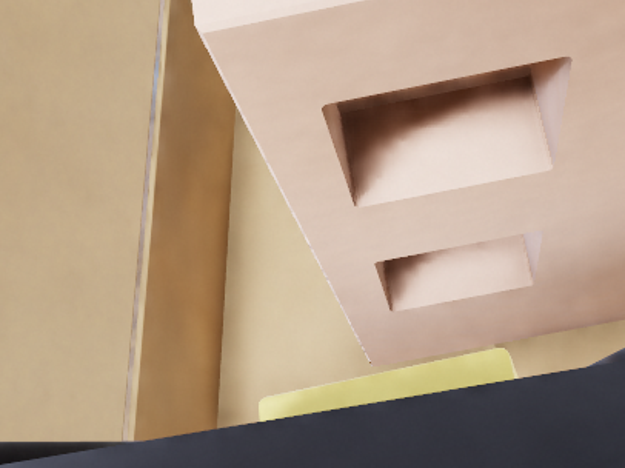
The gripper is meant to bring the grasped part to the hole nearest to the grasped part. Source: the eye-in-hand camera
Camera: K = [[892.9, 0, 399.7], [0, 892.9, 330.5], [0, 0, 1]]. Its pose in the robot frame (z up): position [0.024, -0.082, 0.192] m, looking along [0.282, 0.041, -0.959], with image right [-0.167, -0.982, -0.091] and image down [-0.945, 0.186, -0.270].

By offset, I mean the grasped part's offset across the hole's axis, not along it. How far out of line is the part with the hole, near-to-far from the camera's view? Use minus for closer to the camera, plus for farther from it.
-6.0 mm

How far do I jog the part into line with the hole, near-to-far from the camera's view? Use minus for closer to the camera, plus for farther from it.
+6.0 mm

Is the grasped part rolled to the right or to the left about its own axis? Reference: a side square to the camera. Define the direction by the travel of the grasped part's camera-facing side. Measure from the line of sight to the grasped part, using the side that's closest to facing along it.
left

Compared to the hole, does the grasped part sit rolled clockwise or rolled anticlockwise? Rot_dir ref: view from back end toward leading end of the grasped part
anticlockwise

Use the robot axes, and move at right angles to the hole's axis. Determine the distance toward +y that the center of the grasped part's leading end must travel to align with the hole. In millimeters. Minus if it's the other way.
-12.5

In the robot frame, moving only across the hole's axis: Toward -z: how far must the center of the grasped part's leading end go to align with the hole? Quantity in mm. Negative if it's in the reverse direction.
5.9

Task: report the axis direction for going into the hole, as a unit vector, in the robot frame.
[1.00, 0.00, 0.00]

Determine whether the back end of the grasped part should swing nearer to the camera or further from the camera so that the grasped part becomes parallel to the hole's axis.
further

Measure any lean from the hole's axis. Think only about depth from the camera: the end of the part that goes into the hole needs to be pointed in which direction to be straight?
Toward the camera

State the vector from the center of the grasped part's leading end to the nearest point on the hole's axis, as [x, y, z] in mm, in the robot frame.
[0.0, -12.5, -5.9]

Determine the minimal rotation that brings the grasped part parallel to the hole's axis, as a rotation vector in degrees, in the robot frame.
[0, -5, 1]
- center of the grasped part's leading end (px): [406, 404]
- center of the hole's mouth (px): [450, 141]
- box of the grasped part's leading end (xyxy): [255, 343, 531, 450]
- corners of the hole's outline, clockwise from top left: [319, 105], [572, 55], [553, 169], [355, 208]
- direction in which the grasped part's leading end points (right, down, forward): [-0.14, -0.92, 0.37]

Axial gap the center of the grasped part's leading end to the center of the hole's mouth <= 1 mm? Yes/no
no
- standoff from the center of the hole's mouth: 38.2 mm
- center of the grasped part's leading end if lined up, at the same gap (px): [502, 395]
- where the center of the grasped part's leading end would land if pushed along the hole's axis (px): [360, 138]
